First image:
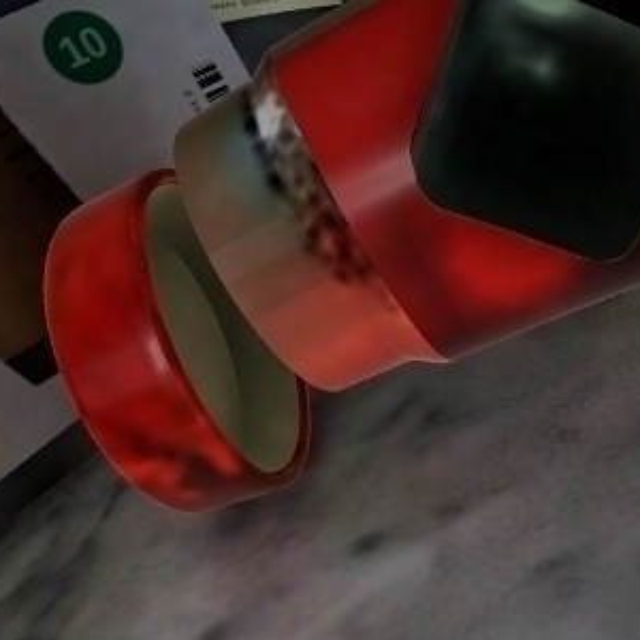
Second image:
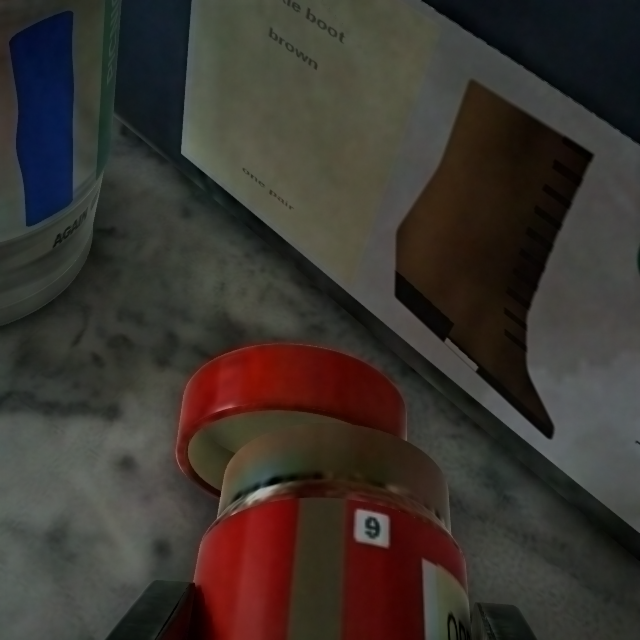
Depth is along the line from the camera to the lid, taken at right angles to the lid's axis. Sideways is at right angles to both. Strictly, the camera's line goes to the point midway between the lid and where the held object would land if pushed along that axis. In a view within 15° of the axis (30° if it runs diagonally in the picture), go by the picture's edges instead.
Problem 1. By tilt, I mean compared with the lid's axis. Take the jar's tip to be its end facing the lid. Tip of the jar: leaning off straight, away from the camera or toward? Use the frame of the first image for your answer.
Away

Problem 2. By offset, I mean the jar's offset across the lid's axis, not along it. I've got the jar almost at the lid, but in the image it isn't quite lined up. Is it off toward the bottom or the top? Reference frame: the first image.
top

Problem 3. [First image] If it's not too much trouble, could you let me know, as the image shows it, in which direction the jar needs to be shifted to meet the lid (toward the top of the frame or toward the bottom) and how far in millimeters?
Toward the bottom of the frame, 7 mm

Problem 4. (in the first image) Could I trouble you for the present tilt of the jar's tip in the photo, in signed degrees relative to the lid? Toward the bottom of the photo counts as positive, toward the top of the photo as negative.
+6°

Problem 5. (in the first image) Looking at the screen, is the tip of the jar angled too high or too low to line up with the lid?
Too low

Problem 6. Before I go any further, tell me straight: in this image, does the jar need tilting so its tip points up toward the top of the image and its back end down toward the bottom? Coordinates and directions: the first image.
Yes

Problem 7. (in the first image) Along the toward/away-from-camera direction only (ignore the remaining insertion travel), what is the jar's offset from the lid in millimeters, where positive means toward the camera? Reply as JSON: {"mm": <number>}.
{"mm": -6}

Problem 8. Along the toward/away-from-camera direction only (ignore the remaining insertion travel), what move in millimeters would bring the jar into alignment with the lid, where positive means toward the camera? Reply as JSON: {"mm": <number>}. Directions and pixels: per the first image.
{"mm": 6}
